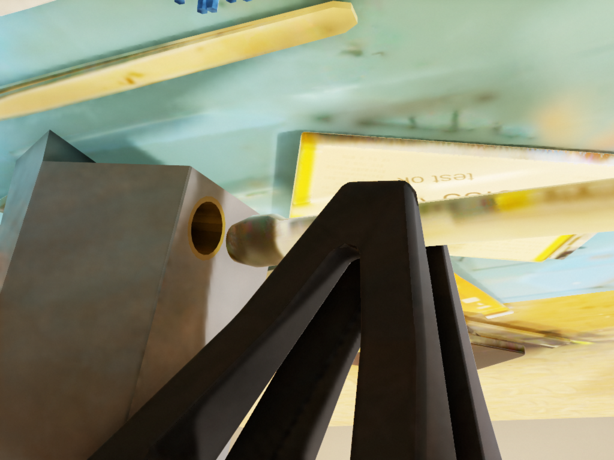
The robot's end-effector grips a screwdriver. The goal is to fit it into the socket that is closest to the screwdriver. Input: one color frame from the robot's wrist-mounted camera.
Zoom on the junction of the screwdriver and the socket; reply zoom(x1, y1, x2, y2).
zoom(160, 150, 350, 340)
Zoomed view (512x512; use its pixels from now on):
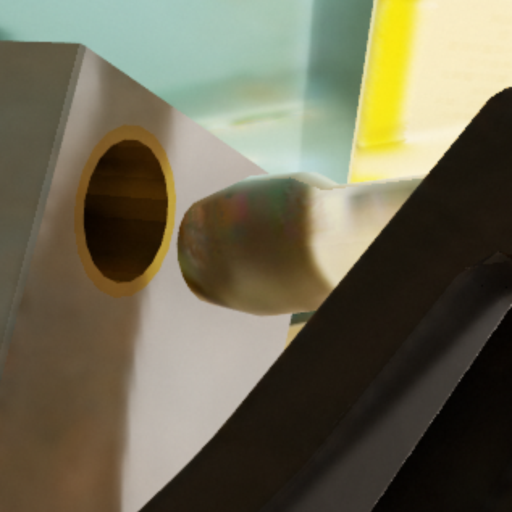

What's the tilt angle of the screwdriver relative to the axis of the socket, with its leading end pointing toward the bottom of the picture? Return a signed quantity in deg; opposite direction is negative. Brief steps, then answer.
Leading end at (212, 251)
10 mm back along its center line: (308, 241)
If it were straight, that would be at (318, 260)
The difference has a component of 18.8 px toward the top of the picture
At about 12.44 px/mm, that's 18.8 / 12.44 = 1.5 mm
Its rear end leans asin(1.5 / 10) = 9° that way, so its leading end points toward the bottom of the picture
Answer: 9

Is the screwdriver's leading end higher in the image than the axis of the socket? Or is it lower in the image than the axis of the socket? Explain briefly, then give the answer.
Leading end at (212, 251), socket at (127, 211)
Gap along the axis ≈ 8.9 mm
Pushed straight in, it lands at (124, 242)
Its miss has a component of 31.8 px toward the bottom of the picture
Scale that way ≈ 11.68 px/mm
Offset = 31.8 / 11.68 = 2.7 mm
Answer: lower

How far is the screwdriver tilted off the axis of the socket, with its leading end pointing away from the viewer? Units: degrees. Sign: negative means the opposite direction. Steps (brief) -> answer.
If it were straight, the screwdriver would be seen about 58° from end-on
It's seen about 50° from end-on
Its rear end leans 58 - 50 = 8° toward the viewer, so its leading end points away from the viewer
Answer: 8

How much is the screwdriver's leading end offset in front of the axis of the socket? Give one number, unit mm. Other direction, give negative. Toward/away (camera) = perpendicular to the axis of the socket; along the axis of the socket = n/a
0.1

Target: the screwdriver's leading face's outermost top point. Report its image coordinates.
(211, 193)

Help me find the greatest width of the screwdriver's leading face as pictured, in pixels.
116 px

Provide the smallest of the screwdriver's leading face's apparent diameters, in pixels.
75 px

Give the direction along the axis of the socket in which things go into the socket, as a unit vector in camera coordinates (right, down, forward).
[-0.89, -0.07, 0.44]

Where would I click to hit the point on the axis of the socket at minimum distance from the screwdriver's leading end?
(216, 218)
